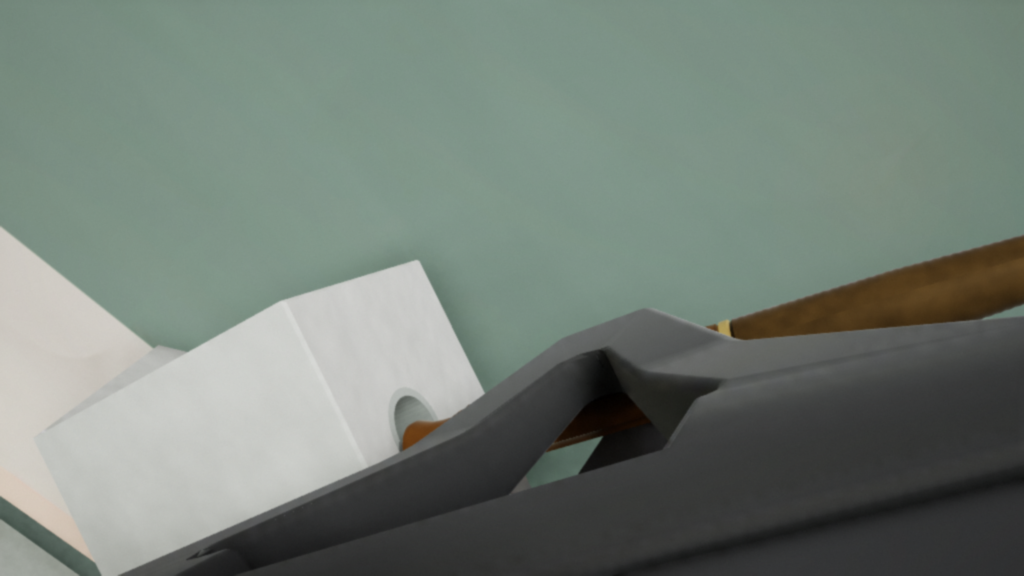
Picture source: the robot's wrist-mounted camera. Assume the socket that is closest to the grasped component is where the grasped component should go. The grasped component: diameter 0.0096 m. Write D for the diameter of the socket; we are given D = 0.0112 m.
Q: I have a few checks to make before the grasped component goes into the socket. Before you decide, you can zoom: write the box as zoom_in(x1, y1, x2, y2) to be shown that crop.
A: zoom_in(320, 266, 630, 576)
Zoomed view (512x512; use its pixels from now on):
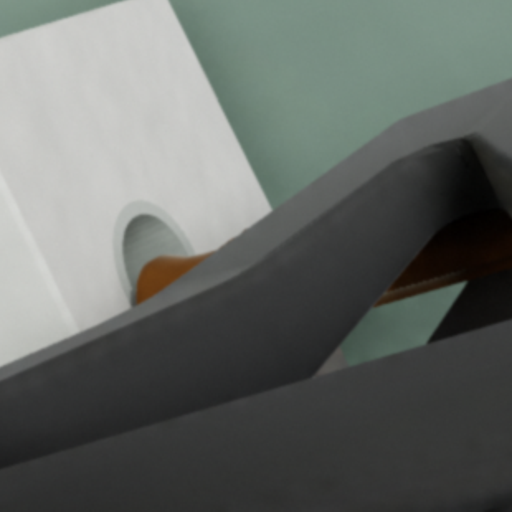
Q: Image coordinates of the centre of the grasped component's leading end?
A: (164, 311)
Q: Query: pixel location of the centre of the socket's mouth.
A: (161, 270)
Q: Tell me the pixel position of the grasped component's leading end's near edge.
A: (136, 323)
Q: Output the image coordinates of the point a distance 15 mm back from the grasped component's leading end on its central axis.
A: (309, 266)
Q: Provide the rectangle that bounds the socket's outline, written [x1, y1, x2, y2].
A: [122, 214, 197, 329]
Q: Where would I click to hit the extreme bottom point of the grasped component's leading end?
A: (180, 363)
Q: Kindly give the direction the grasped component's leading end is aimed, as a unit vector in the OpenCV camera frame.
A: [-0.87, 0.33, 0.37]
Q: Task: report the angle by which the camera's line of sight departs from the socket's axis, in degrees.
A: 58°
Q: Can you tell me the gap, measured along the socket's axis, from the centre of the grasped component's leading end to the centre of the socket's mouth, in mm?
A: 1 mm
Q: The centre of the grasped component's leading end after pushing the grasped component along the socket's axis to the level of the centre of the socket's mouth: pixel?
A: (151, 316)
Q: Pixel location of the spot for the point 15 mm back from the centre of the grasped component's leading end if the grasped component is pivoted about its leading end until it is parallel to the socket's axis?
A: (304, 252)
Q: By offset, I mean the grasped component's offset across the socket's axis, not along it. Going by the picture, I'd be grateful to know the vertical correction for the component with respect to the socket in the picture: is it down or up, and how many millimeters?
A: Up, 3 mm
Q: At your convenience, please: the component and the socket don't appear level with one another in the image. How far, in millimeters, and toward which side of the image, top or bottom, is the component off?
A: Toward the bottom, 3 mm
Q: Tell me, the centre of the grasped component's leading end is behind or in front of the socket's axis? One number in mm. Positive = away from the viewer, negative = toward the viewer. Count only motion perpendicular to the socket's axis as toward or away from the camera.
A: -4
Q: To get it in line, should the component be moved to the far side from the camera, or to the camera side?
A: To the far side from the camera, 4 mm.
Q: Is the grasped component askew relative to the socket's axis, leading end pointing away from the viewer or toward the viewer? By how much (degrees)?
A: 0°
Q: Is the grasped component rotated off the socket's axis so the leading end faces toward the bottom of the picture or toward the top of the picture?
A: up
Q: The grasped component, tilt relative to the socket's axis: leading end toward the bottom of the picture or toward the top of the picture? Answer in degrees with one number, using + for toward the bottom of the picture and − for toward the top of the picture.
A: -5
